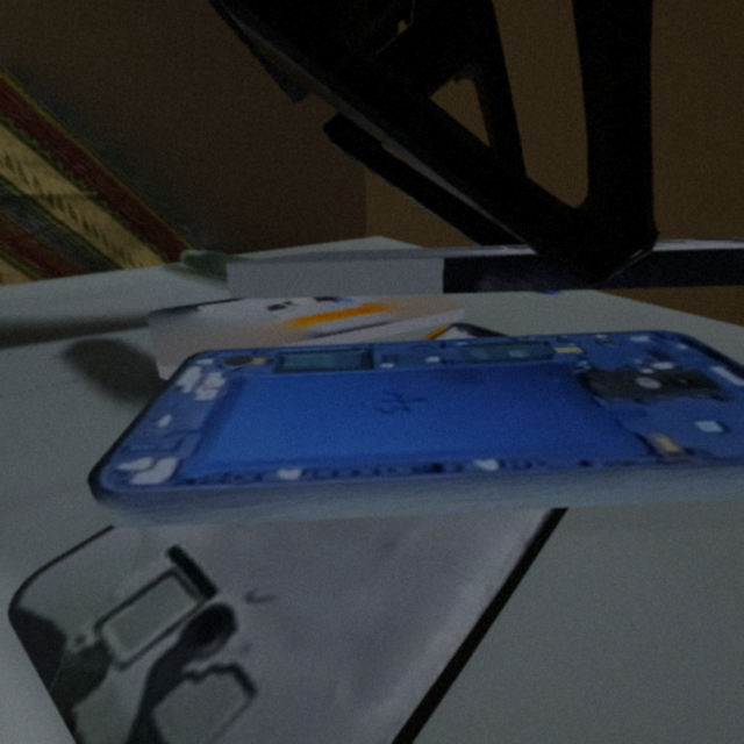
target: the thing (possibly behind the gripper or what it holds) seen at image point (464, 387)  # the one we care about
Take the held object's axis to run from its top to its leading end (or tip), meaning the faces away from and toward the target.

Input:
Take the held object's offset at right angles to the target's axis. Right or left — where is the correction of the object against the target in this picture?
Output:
Left

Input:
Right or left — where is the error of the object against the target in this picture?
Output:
Right

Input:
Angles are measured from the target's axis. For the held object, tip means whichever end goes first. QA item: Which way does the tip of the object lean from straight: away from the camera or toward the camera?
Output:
The tip leans 8° toward the camera.

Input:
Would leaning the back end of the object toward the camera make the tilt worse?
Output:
No

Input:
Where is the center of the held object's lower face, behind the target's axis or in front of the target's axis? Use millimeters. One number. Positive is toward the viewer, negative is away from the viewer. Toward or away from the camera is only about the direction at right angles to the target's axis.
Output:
-13.7

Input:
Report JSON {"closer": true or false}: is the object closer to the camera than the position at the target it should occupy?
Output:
{"closer": false}

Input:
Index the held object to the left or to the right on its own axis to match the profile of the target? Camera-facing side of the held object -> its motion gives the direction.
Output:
Right

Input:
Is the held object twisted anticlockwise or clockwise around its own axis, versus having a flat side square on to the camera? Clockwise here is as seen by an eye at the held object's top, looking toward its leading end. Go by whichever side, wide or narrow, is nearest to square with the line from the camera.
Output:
Anticlockwise

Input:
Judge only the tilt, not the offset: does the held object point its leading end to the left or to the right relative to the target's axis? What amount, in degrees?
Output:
Right, 4 degrees

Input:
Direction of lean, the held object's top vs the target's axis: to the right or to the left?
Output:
Left

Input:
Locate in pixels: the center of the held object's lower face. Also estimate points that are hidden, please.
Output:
(535, 274)

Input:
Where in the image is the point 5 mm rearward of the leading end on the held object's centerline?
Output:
(536, 255)

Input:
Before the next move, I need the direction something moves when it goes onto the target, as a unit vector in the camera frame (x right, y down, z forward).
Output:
[0.02, 0.90, 0.43]

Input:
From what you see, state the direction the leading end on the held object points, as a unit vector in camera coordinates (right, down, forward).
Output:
[0.04, 0.96, 0.28]

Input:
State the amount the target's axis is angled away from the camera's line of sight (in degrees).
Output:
63 degrees

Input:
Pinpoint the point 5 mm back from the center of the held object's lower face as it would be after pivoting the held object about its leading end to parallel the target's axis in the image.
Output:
(537, 255)

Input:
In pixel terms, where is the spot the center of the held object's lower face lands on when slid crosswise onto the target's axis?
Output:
(472, 283)

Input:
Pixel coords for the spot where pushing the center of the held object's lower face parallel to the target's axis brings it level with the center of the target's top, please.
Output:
(521, 373)
